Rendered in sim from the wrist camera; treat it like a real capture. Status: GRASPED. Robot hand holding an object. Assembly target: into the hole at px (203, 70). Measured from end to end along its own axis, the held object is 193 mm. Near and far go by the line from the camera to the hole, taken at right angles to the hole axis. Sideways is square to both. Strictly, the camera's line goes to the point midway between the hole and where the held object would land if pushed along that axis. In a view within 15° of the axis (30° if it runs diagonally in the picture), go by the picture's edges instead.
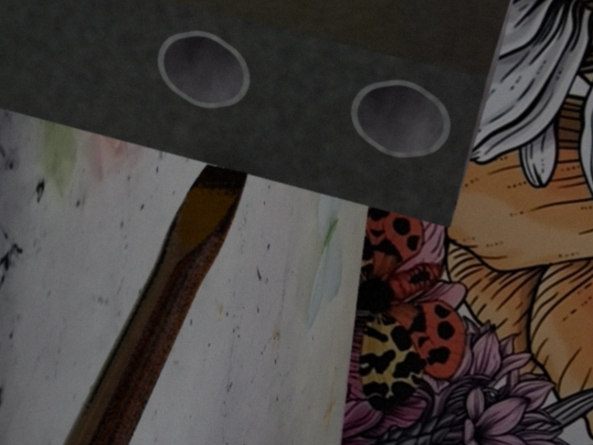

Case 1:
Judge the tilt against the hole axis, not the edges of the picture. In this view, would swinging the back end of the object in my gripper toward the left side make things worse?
No

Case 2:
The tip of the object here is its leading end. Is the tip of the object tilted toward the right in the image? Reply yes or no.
no

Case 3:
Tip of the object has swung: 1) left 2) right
1

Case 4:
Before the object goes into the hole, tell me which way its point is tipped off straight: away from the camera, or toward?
Away

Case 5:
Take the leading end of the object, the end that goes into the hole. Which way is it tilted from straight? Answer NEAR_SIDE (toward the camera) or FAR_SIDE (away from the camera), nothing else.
FAR_SIDE

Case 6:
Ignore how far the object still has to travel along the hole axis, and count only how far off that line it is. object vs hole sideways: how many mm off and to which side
9 mm, right

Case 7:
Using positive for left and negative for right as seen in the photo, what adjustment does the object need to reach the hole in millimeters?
+9 mm
